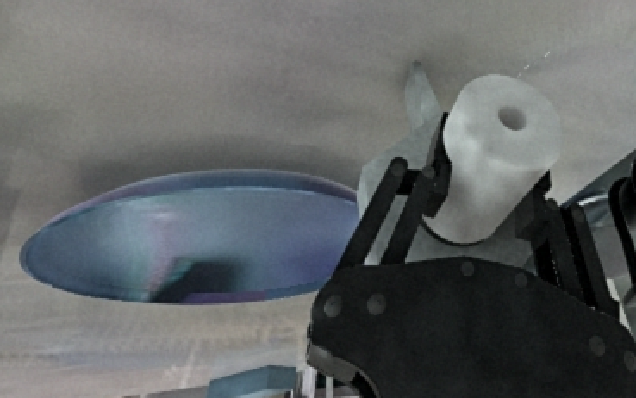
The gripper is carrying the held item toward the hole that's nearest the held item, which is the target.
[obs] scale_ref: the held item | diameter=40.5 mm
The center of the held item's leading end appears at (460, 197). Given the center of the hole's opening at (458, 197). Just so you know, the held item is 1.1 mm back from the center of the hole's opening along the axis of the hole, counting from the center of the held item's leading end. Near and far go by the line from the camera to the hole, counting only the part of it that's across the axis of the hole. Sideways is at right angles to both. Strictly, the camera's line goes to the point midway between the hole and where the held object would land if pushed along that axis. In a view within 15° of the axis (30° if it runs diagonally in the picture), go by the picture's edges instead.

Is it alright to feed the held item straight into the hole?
Yes. It's lined up and straight, so slide it straight in.

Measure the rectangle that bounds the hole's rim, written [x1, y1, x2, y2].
[411, 155, 502, 247]

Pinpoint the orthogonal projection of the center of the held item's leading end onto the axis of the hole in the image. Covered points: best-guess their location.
(459, 196)

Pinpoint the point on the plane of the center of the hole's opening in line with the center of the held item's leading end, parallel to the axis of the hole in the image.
(459, 198)
